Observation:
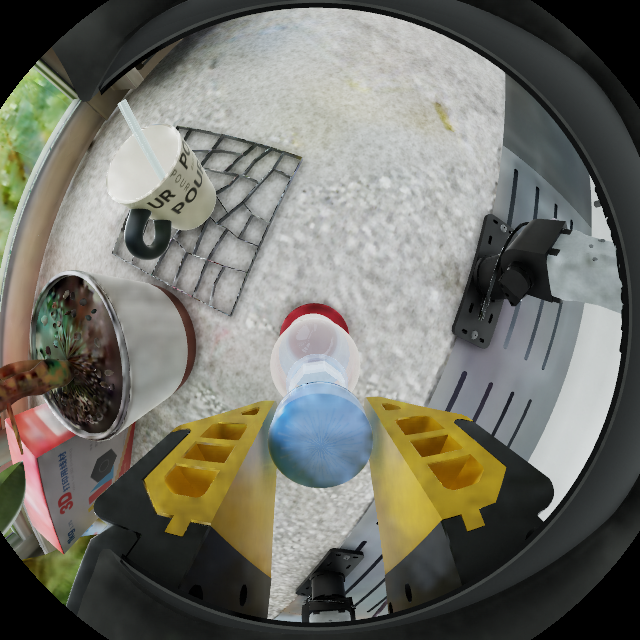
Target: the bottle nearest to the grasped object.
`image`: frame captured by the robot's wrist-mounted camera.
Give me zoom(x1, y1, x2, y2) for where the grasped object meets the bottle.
zoom(240, 310, 410, 480)
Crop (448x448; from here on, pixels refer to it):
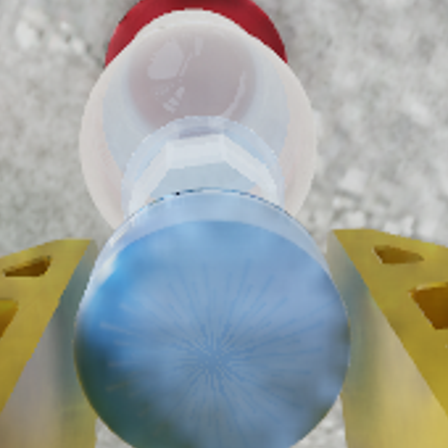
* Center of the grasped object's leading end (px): [210, 303]
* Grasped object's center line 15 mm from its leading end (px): [212, 345]
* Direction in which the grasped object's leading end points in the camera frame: [-0.01, 0.06, 1.00]
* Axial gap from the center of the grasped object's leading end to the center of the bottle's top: 25.7 mm
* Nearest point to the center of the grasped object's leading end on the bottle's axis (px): [212, 291]
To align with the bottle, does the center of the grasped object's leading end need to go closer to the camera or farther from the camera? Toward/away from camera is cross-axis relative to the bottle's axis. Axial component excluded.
Closer
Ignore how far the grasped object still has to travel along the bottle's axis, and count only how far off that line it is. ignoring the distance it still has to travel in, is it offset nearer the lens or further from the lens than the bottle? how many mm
further from the lens, 1.8 mm
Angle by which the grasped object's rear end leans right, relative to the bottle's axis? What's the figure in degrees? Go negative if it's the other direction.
-1
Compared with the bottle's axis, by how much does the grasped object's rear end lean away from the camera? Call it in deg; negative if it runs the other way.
-6
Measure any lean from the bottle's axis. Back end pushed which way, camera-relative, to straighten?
Away from the camera.
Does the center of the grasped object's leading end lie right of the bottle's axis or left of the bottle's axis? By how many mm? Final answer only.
Left, 0.3 mm
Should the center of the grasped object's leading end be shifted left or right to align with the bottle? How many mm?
Right, 0.3 mm
